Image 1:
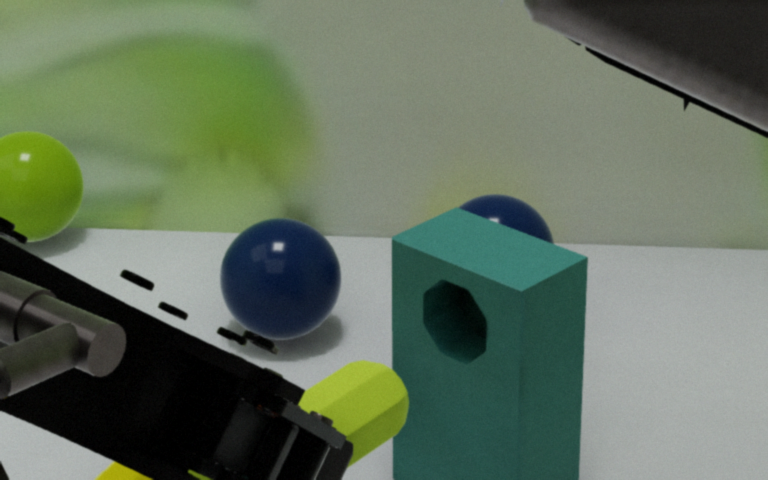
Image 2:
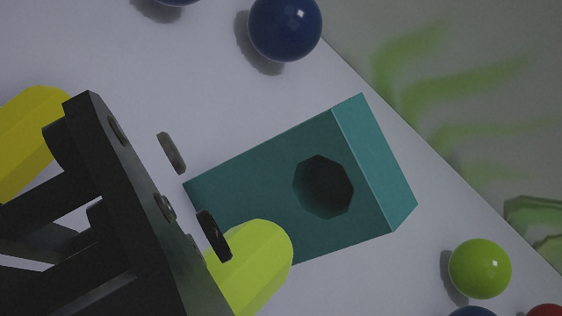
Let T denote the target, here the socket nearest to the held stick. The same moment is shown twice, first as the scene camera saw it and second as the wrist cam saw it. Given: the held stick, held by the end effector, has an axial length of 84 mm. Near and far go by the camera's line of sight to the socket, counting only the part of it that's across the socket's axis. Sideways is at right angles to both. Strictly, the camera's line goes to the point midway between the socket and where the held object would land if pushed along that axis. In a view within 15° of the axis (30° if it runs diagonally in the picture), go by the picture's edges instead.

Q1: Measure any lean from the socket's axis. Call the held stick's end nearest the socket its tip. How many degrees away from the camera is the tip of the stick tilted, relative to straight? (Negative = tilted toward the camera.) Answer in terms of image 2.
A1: -3°
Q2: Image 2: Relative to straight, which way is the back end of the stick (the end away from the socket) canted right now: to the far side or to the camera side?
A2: Far side
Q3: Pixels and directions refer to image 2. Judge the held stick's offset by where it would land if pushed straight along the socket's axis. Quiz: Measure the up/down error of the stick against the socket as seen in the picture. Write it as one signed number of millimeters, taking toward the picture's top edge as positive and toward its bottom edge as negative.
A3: -3.4 mm
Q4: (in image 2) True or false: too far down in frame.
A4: True
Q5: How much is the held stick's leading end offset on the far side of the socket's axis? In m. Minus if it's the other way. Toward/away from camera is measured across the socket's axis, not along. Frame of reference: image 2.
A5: +0.0057
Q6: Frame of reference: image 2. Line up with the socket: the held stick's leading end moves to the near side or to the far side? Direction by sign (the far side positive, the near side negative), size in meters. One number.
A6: -0.0057
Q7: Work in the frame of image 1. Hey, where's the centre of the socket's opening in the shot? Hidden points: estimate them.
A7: [454, 322]
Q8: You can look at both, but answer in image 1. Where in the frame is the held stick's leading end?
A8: [385, 390]
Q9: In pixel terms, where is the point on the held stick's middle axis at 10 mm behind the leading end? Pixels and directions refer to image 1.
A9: [356, 409]
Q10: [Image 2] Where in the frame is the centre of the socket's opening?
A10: [321, 187]
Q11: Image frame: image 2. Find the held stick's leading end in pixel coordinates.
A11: [270, 242]
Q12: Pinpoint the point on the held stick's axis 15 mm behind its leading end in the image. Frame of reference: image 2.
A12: [240, 271]
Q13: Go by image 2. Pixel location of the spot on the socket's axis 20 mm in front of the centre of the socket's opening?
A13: [290, 211]
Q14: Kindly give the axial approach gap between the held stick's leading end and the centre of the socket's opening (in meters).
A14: 0.0281
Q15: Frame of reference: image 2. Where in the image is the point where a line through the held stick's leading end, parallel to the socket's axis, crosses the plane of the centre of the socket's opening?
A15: [316, 205]
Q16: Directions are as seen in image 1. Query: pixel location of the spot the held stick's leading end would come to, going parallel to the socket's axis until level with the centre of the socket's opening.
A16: [469, 346]
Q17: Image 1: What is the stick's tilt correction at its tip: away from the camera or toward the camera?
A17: The tip needs 2° toward the camera.
